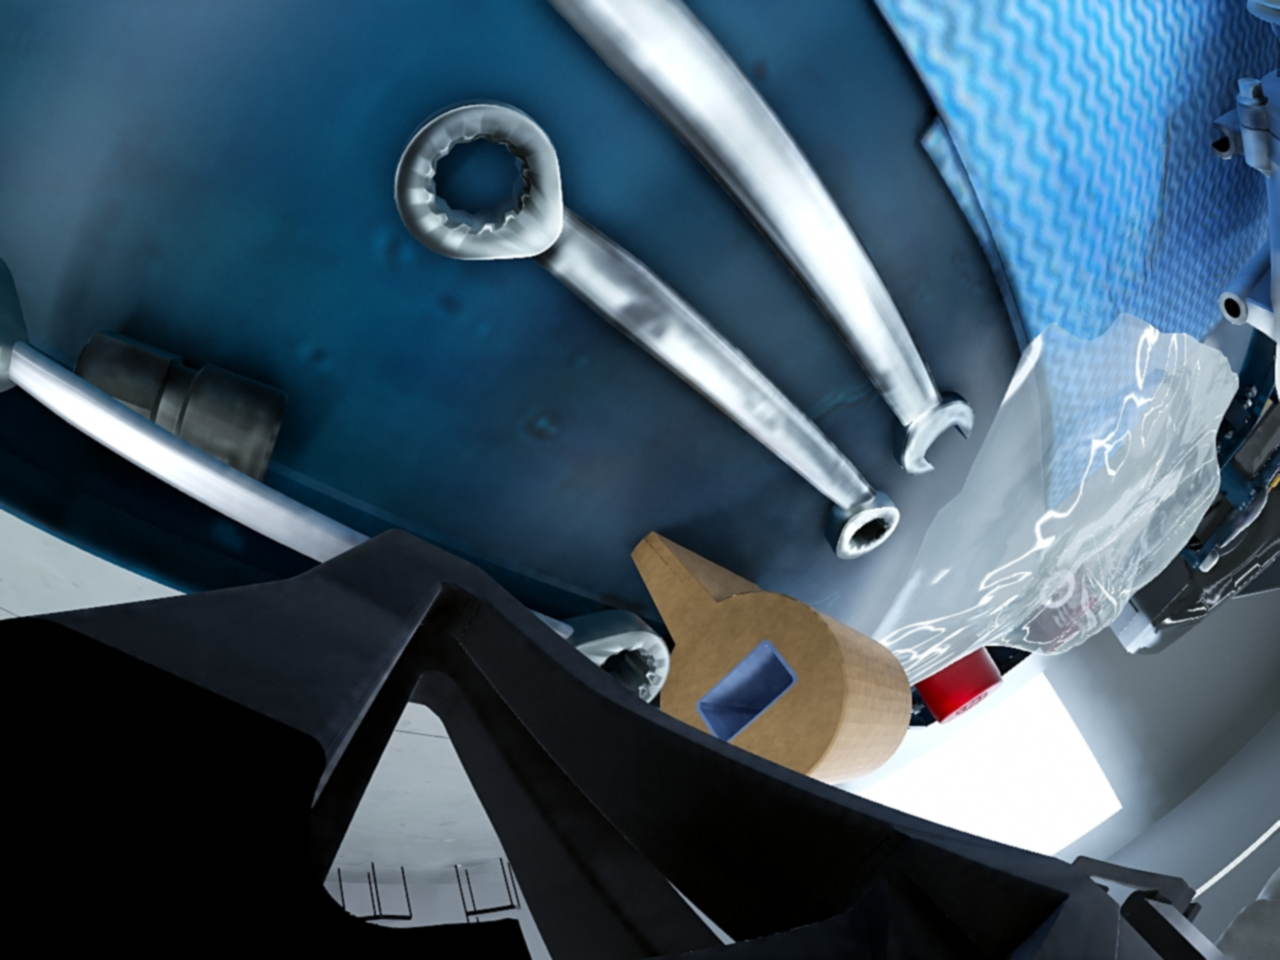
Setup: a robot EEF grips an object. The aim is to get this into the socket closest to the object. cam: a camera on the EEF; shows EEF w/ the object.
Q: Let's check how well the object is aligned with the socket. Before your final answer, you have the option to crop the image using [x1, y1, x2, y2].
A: [550, 520, 850, 820]
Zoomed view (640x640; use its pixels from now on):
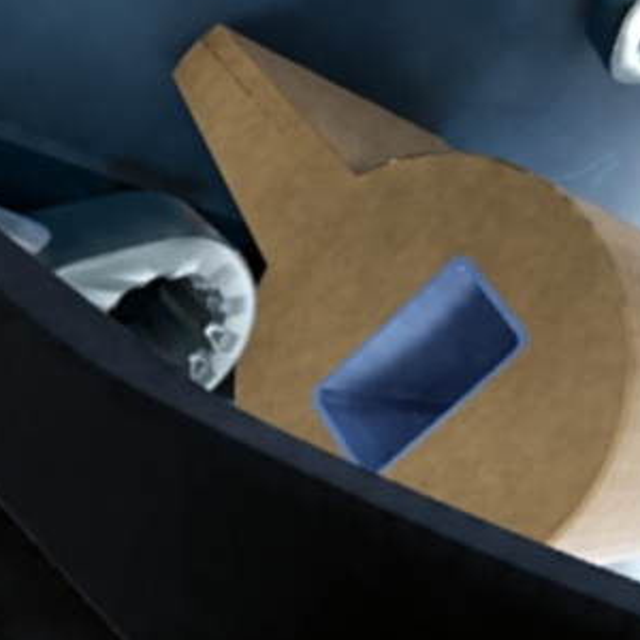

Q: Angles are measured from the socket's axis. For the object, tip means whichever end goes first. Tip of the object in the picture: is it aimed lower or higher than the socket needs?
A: lower

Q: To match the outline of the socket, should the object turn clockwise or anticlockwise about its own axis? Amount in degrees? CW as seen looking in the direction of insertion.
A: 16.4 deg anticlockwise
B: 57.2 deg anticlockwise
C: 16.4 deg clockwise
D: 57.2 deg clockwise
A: C

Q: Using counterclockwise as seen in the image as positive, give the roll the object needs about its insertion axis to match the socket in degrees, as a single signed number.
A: -16.4

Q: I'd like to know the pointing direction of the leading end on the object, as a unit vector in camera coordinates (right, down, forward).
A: [0.72, 0.44, 0.54]

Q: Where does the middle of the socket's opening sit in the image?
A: [414, 370]

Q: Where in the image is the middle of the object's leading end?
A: [215, 334]

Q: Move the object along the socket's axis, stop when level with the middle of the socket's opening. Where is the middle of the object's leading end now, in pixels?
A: [373, 364]

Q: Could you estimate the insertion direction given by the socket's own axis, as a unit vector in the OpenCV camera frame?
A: [0.63, 0.39, 0.67]

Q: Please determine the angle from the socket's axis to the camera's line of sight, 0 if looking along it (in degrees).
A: 29.8

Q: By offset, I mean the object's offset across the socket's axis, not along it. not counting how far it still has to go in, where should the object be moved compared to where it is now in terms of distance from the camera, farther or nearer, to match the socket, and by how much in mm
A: nearer, 4.6 mm

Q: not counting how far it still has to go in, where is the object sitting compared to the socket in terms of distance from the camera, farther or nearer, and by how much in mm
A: farther, 4.6 mm

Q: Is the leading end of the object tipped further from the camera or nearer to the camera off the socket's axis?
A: Nearer

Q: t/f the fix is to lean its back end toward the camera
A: true
